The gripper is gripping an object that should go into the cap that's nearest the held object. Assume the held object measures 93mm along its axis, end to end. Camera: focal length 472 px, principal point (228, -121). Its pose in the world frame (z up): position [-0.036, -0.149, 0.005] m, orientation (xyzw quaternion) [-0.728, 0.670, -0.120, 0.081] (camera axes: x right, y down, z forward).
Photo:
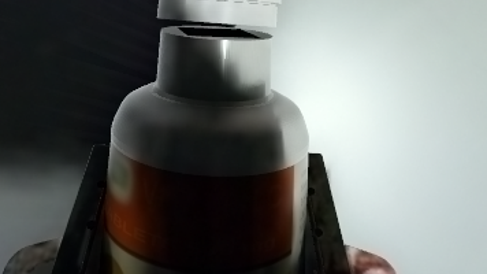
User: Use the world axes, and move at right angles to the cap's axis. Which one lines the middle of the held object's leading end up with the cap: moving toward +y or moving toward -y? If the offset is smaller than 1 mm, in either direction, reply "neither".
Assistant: neither
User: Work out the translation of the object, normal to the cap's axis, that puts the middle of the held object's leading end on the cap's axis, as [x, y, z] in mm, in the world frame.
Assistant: [0.0, 0.0, -8.3]
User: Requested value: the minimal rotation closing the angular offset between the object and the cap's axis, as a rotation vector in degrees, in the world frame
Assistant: [0, 5, -1]
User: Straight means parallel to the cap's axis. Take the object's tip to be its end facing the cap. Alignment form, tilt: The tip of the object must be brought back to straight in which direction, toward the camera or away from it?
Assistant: The tip must be brought back 5° away from the camera.
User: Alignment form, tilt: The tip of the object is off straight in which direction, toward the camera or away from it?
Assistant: The tip is off straight by 5° toward the camera.
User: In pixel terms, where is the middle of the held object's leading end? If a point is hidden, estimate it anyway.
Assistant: (216, 32)
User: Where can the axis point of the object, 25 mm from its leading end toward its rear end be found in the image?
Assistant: (211, 124)
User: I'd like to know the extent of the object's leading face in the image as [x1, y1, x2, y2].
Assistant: [161, 25, 272, 40]
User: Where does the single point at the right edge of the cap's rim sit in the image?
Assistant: (273, 26)
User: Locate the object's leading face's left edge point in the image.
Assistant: (161, 28)
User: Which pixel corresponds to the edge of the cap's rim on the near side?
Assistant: (216, 22)
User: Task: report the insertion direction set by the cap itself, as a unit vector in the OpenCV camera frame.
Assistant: [0.07, -0.96, 0.28]
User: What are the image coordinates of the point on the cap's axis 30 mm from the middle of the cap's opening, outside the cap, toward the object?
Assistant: (208, 128)
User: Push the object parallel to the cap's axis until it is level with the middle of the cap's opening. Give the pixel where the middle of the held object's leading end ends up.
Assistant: (217, 22)
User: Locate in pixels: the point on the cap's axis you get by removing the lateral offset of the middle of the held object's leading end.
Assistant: (215, 31)
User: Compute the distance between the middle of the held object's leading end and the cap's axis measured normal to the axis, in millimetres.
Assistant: 8
